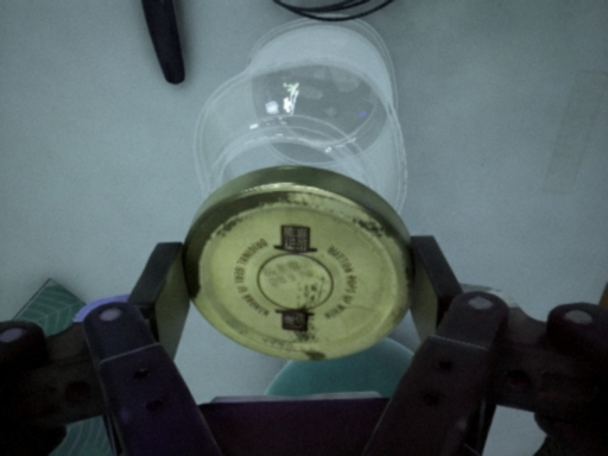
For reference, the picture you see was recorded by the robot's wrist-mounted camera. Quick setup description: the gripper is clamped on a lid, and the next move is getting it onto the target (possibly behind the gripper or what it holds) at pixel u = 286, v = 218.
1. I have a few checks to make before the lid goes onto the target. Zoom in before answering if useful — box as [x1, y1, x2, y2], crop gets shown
[140, 70, 510, 440]
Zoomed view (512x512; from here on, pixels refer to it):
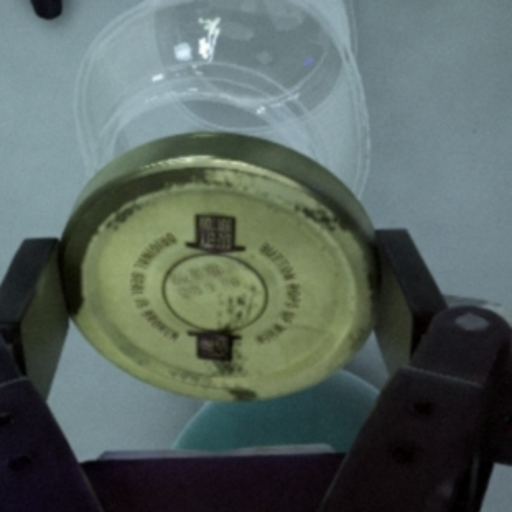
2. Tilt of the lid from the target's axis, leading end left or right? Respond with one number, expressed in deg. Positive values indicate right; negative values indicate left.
-2
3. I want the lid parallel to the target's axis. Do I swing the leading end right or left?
right
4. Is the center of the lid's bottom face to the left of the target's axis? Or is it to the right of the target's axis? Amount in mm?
right, 7 mm
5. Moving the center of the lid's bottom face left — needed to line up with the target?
yes
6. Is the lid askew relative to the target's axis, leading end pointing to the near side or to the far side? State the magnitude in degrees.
near side, 8°
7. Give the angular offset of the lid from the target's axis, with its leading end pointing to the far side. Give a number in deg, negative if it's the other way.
-8
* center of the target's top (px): [202, 204]
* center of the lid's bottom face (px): [221, 266]
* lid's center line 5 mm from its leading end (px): [218, 281]
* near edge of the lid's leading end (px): [256, 135]
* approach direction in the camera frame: [0.10, -0.47, 0.88]
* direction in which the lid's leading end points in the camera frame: [0.10, -0.60, 0.80]
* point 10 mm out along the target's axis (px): [196, 224]
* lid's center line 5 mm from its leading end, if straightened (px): [218, 278]
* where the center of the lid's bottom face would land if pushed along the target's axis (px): [233, 208]
